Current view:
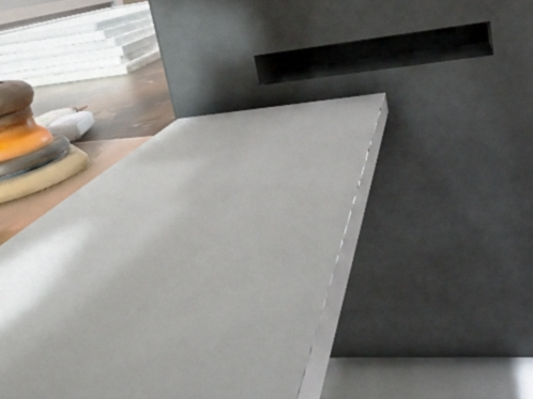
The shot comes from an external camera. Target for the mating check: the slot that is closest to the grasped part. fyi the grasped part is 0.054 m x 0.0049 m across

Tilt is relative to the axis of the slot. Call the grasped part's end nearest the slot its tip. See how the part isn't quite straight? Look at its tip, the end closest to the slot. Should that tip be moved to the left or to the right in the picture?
Right
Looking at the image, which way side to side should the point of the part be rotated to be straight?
Right
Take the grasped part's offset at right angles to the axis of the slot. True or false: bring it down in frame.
False
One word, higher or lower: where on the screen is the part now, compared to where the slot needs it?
lower
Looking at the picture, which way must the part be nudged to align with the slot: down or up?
Up
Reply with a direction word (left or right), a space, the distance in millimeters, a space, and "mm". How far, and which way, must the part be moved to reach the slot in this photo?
right 21.4 mm
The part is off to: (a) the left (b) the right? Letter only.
a
